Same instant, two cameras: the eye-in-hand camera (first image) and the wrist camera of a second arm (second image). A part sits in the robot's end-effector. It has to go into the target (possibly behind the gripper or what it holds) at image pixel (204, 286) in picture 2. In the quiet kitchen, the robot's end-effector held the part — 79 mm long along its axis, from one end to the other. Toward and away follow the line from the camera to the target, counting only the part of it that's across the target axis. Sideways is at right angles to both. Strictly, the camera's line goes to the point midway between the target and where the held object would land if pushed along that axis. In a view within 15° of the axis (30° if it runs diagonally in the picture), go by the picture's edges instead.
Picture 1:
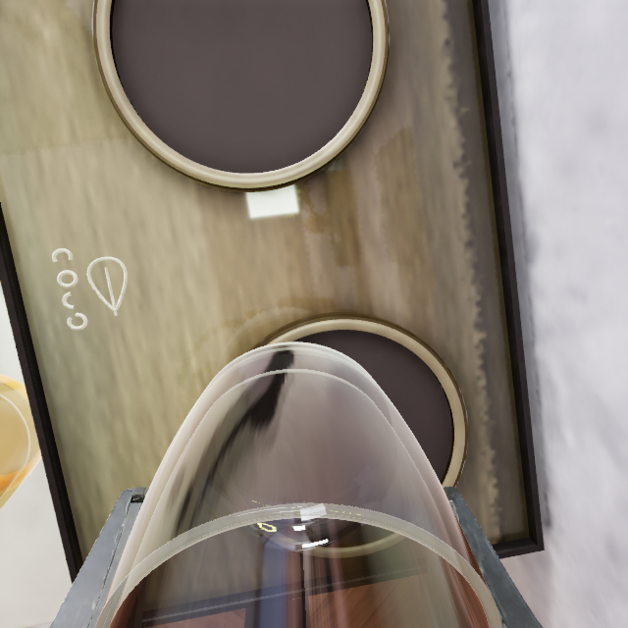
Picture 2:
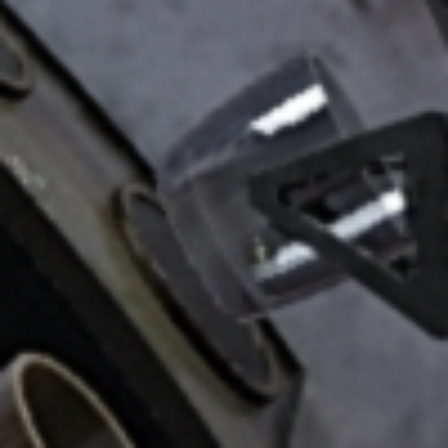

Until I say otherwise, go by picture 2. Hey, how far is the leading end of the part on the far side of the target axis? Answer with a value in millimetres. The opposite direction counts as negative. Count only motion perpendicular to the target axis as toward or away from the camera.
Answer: -17.1

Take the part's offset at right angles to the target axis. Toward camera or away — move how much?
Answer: 17.1 mm away from the camera.

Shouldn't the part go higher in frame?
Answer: No

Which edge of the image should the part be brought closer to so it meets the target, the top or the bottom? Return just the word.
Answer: bottom

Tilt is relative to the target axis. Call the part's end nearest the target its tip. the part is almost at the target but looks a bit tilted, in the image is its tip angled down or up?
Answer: its tip is angled up.

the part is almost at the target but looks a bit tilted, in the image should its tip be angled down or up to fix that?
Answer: its tip should be angled down.
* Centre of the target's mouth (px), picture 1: (342, 443)
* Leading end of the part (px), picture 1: (292, 429)
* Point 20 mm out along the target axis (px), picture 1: (349, 469)
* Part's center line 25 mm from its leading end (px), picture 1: (294, 478)
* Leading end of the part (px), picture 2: (200, 240)
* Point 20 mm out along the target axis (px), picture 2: (239, 255)
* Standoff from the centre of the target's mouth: 14.5 mm
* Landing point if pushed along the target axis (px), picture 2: (174, 263)
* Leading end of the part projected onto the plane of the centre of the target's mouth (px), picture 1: (292, 413)

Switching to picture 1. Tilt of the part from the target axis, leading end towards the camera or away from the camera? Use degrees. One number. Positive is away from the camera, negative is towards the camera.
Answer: -10

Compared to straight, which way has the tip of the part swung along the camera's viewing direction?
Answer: Toward the camera

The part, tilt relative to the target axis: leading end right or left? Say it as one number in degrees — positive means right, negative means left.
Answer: 2
